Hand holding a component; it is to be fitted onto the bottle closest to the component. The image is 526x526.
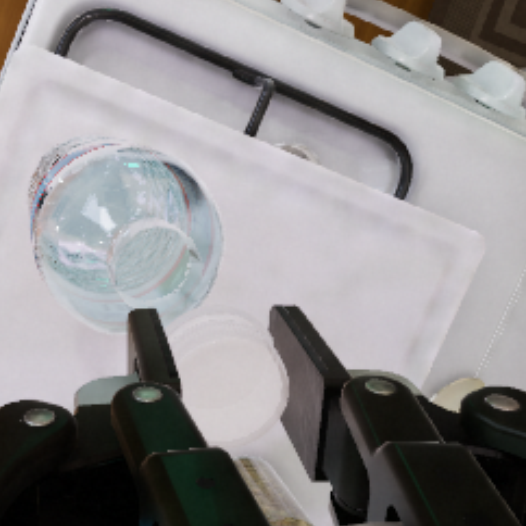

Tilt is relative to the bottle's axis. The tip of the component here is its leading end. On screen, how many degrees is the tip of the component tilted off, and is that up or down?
9°, up
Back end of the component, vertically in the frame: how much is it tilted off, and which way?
9°, down
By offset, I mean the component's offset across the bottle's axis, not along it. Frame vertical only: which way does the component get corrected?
Toward the top
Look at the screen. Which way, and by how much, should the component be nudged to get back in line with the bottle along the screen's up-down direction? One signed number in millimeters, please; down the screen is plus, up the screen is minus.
-14.0 mm
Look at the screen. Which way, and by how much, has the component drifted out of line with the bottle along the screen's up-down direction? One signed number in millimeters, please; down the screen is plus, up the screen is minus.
+14.0 mm
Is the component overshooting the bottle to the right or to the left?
right
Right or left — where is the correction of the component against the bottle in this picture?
Left
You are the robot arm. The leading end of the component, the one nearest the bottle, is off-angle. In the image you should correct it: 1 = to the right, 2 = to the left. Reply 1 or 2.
2
